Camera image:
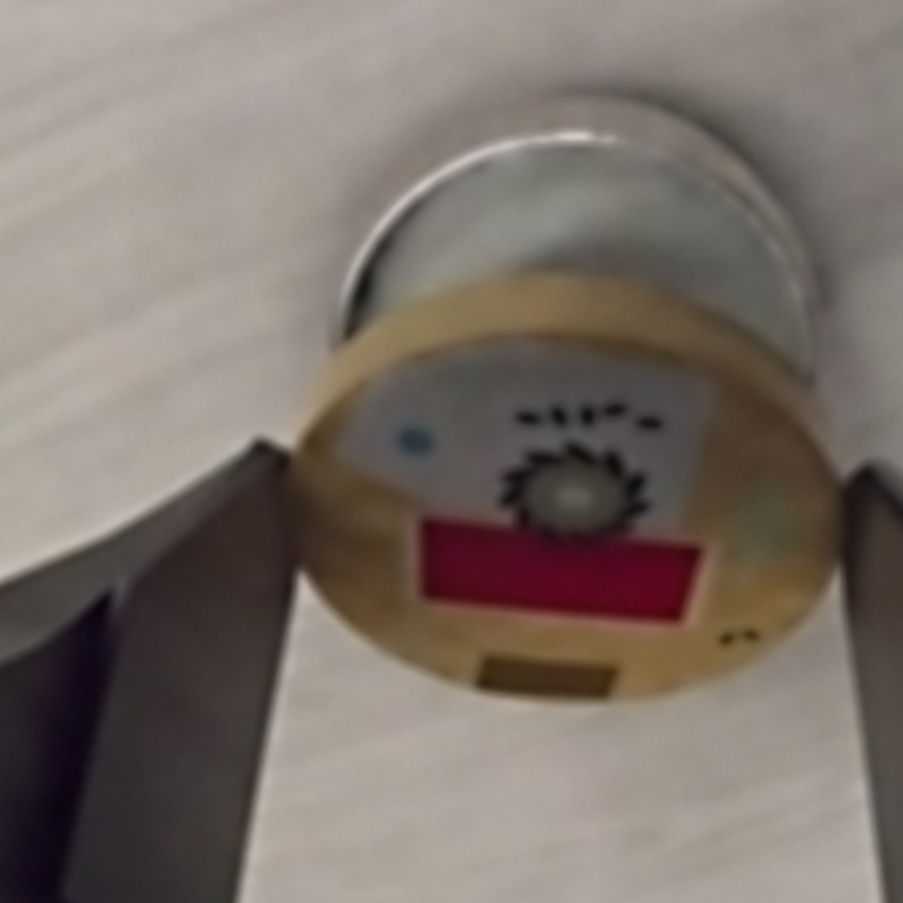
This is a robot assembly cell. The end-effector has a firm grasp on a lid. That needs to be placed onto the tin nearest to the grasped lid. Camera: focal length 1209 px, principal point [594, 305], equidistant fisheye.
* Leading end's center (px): [565, 495]
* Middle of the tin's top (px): [573, 369]
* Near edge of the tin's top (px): [583, 128]
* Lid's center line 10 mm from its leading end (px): [561, 554]
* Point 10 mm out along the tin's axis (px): [571, 404]
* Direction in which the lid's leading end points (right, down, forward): [0.03, -0.61, 0.79]
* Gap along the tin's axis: 16.2 mm
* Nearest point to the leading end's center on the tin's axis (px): [570, 428]
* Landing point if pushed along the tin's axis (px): [568, 432]

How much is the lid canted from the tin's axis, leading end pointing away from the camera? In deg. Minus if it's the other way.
-14.4

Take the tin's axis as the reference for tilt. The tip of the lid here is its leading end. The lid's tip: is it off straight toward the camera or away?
Toward, by 14.4°.

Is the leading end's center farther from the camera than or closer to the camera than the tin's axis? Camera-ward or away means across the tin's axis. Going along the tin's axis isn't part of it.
Farther
